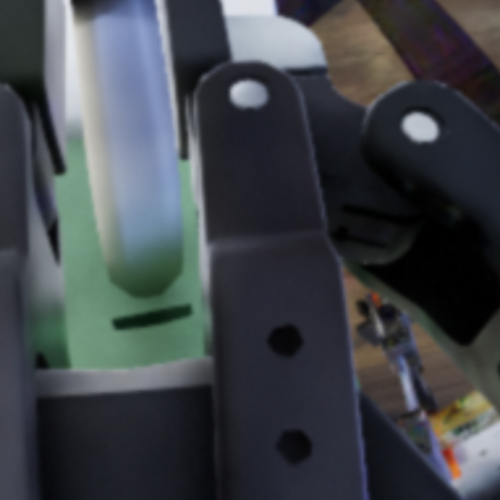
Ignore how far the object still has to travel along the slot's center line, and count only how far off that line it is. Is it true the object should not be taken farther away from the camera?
Yes

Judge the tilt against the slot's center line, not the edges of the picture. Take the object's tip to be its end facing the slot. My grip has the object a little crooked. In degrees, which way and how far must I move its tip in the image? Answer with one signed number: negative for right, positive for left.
-6°

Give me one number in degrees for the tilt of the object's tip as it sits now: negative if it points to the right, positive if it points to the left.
+6°

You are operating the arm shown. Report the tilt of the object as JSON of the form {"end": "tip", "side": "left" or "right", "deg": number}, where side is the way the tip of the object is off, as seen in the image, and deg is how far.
{"end": "tip", "side": "left", "deg": 6}
